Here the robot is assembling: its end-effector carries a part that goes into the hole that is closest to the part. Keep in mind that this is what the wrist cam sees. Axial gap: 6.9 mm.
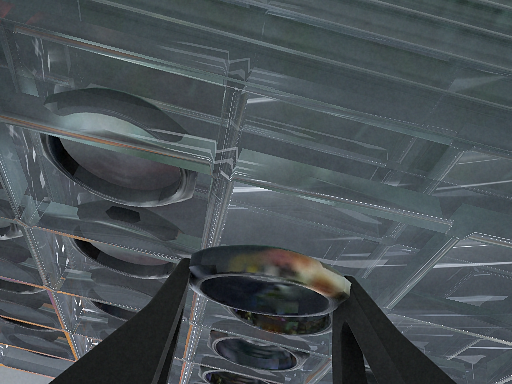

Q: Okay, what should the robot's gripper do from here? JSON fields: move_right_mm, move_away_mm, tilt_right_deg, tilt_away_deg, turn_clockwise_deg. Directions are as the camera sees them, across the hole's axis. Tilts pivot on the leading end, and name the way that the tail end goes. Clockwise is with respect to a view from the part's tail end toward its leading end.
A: {"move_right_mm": 13.9, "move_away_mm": -2.1, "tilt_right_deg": -3, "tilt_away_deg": -10, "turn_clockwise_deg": 0}
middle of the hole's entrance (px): (313, 251)
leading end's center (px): (268, 264)
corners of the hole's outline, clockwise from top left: (227, 177), (447, 233), (379, 306), (211, 264)
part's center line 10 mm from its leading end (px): (264, 294)
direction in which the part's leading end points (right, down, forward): [0.14, -0.89, 0.44]
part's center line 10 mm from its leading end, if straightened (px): (263, 291)
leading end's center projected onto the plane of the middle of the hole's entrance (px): (272, 246)
